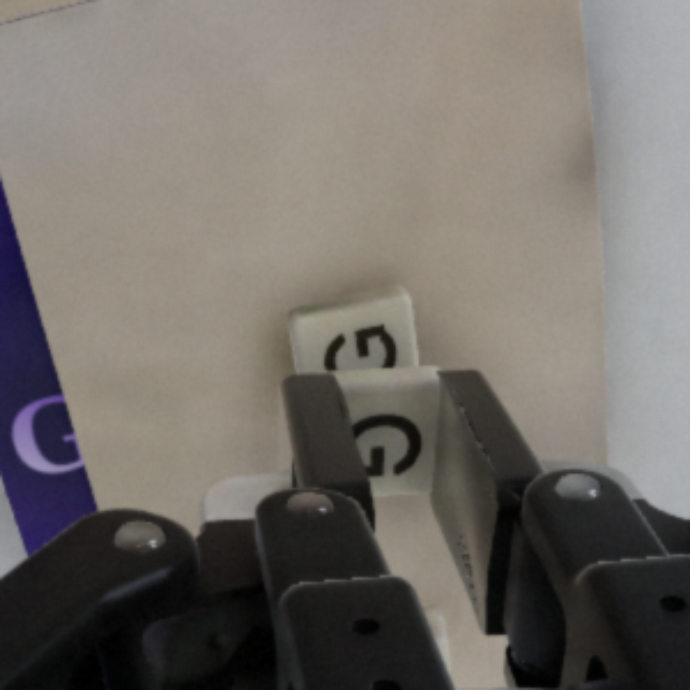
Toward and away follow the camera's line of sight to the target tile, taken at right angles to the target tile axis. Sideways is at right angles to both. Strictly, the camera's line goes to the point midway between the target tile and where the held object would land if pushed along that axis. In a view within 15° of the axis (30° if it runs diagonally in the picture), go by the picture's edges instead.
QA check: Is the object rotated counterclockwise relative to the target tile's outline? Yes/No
No
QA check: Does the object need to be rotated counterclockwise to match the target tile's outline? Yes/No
Yes
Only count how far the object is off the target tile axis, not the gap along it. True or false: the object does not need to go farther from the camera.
True
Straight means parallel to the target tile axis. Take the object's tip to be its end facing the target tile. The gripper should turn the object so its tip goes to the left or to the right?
So the tip goes to the left.
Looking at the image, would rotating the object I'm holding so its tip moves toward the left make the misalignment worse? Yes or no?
No
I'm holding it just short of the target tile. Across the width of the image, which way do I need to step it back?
To the right.
